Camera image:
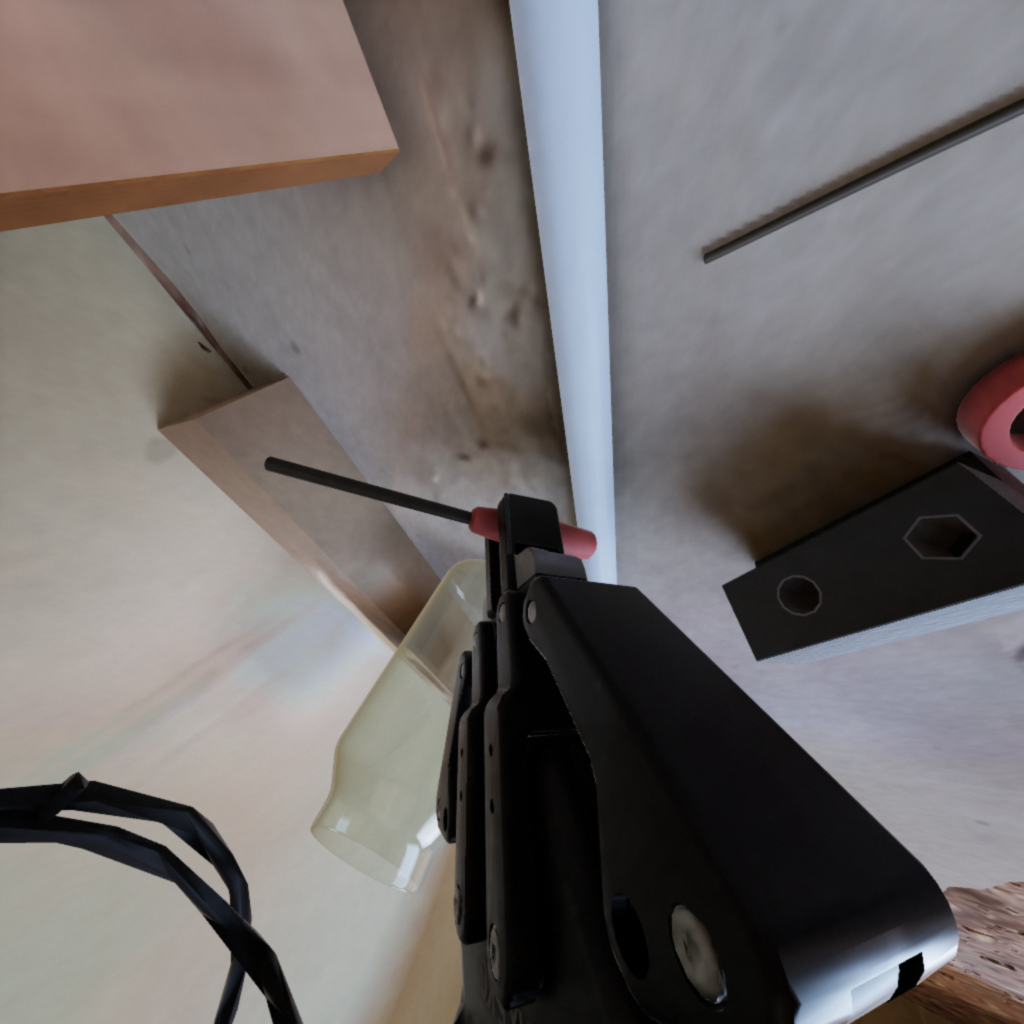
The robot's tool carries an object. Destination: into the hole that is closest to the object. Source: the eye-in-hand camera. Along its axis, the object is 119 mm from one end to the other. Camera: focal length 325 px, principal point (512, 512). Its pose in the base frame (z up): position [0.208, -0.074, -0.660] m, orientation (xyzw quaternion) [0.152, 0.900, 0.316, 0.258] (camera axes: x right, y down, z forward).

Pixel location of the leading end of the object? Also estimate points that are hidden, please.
(591, 546)
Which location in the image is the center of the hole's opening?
(798, 595)
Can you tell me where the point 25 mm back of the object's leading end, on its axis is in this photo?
(536, 532)
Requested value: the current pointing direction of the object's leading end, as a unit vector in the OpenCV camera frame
[0.93, 0.25, 0.26]
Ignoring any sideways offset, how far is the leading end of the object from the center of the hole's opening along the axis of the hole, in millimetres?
115.1 mm
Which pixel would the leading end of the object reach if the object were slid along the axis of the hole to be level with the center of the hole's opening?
(787, 583)
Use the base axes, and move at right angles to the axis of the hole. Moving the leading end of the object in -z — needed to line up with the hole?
no
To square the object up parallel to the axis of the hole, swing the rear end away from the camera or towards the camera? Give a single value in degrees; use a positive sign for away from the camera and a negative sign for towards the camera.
-1
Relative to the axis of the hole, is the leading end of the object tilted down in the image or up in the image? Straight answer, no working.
down
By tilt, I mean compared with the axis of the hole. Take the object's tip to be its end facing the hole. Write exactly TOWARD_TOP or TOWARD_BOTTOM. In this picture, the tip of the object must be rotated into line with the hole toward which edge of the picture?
TOWARD_TOP
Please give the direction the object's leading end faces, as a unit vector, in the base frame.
[-0.59, 0.72, -0.36]
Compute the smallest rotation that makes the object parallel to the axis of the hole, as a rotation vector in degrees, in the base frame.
[-3, -2, 1]
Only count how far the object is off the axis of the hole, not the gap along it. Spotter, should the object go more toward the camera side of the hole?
Yes
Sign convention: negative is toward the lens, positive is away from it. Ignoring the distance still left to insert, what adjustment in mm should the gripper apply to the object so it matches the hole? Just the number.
-5.4
